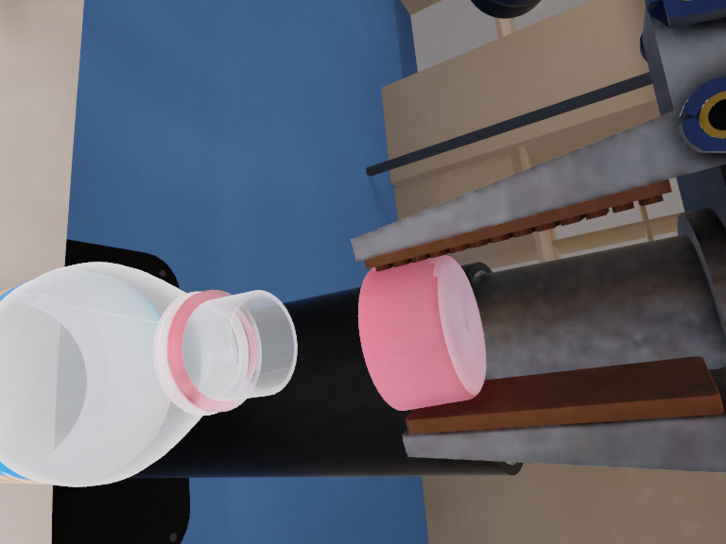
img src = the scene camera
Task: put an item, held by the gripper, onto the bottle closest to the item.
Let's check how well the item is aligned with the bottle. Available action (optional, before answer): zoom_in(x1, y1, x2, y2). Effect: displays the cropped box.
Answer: zoom_in(230, 120, 610, 500)
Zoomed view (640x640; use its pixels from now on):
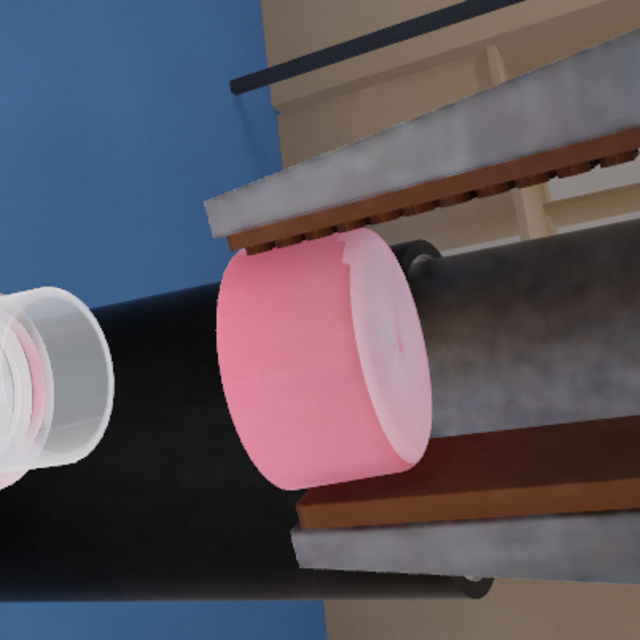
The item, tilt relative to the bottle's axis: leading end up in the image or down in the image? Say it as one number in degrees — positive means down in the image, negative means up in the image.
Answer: 1
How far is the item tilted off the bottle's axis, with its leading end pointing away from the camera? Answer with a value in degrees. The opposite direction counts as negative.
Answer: -2
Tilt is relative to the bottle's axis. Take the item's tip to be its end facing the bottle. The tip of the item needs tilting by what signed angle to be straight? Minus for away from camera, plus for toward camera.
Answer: -2°
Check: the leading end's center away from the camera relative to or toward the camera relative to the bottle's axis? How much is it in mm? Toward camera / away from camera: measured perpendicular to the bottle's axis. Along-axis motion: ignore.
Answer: Away, 3 mm
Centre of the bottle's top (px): (59, 373)
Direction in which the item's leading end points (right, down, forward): [-0.88, 0.22, 0.42]
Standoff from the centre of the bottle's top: 33 mm
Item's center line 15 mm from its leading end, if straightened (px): (382, 348)
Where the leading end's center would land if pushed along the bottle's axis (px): (74, 395)
